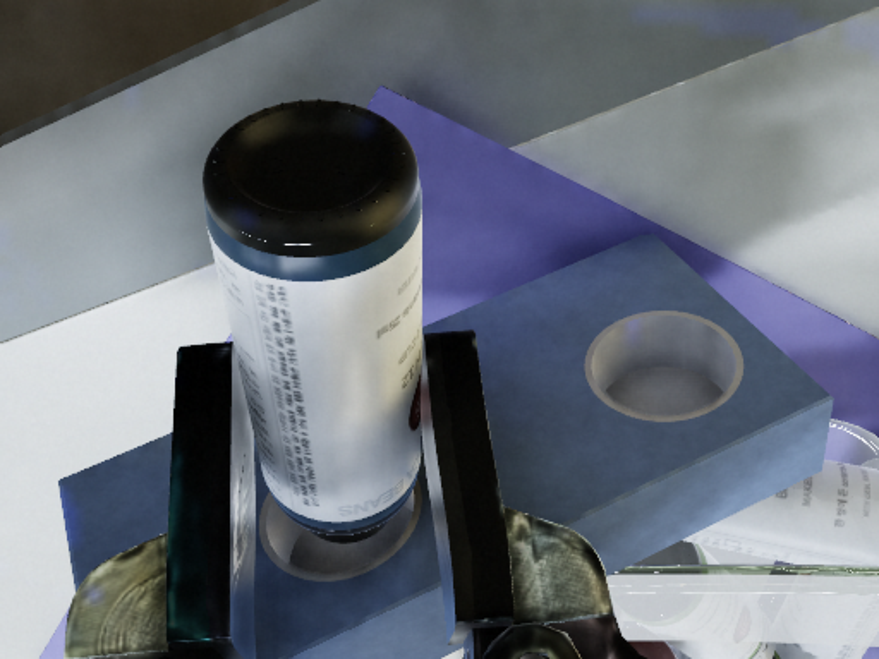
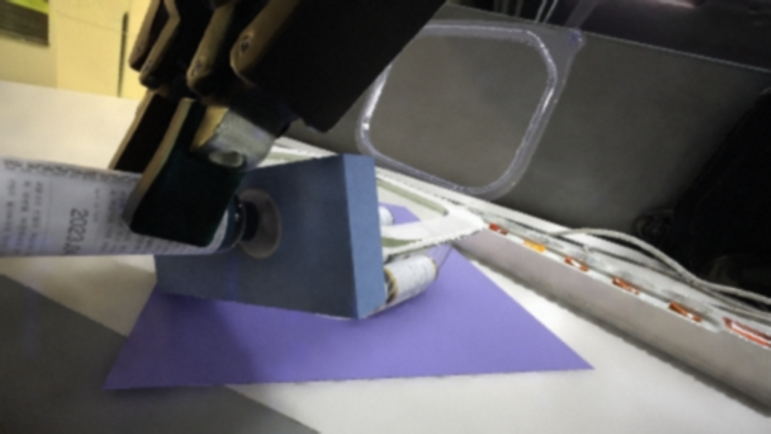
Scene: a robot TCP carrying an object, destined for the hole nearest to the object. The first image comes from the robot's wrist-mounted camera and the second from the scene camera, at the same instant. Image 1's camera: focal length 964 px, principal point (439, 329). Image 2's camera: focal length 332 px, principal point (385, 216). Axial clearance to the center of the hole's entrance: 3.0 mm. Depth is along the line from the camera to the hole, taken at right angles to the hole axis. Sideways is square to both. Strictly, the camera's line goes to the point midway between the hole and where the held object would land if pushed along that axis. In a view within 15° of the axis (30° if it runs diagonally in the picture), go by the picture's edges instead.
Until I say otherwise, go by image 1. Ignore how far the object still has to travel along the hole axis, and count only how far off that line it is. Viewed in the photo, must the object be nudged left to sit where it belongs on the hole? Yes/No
Yes

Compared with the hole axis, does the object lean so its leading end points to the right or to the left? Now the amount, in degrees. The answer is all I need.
left, 8 deg

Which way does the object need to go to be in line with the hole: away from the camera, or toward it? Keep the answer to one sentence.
It needs to go away from the camera.

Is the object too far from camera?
No

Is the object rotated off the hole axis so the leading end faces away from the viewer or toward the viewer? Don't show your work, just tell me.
away

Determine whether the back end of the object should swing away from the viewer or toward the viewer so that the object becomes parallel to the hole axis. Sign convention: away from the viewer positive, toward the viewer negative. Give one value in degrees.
10

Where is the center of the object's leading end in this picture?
(346, 498)

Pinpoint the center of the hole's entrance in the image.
(339, 508)

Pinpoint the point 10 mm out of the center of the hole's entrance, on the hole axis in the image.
(325, 470)

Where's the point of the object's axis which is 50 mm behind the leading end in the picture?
(324, 287)

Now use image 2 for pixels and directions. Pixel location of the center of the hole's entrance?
(256, 223)

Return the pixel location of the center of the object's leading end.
(246, 221)

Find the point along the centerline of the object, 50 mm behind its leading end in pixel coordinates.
(69, 210)

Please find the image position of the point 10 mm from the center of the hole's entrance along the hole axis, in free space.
(233, 226)

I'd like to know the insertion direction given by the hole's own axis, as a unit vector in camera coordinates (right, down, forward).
[0.49, -0.10, 0.87]

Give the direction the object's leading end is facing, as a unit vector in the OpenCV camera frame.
[0.60, 0.07, 0.80]

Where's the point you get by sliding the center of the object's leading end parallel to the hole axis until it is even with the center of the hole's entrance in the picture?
(253, 220)

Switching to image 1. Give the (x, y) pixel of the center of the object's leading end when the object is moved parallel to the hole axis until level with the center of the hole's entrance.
(350, 510)

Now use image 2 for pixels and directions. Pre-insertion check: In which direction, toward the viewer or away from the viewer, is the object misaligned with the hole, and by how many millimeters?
Away from the viewer, 1 mm

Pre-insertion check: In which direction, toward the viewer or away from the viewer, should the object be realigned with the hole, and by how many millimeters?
Toward the viewer, 1 mm
